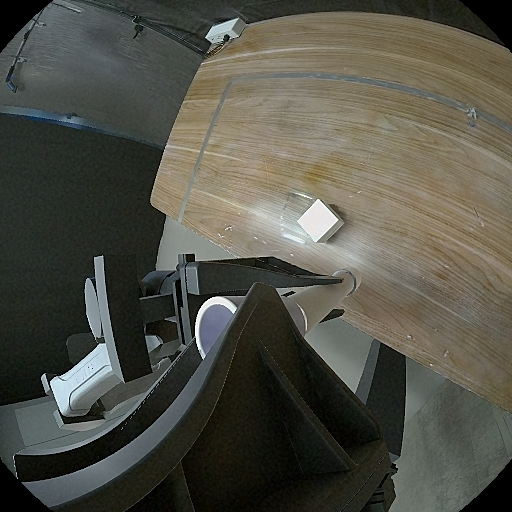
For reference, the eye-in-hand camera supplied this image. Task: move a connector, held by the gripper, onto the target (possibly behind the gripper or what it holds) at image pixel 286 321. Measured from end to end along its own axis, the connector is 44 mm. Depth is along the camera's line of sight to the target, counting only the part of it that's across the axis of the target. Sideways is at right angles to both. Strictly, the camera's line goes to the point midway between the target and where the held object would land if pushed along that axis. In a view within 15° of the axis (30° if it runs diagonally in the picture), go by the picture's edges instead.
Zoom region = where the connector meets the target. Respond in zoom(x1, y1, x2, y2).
zoom(200, 250, 340, 390)
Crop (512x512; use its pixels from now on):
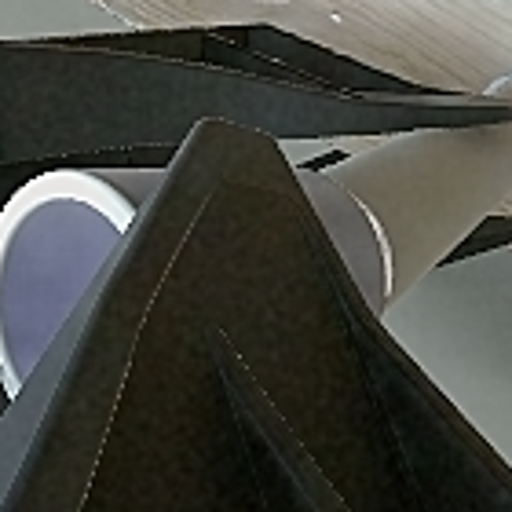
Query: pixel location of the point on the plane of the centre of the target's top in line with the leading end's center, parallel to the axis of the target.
(315, 260)
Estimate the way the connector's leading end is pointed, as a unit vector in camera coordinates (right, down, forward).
[0.65, 0.12, 0.75]
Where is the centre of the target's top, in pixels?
(314, 262)
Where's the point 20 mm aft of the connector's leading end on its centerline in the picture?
(203, 294)
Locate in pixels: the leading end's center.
(290, 276)
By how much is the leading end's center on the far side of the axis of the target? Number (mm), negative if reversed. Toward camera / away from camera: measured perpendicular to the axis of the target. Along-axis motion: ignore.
-0.3
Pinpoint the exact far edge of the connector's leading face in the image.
(216, 320)
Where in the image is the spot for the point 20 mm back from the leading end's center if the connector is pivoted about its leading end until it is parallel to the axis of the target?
(217, 320)
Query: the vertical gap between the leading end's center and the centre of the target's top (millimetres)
8.3
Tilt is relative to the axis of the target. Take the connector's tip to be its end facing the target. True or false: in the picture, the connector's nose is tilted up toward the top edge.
False
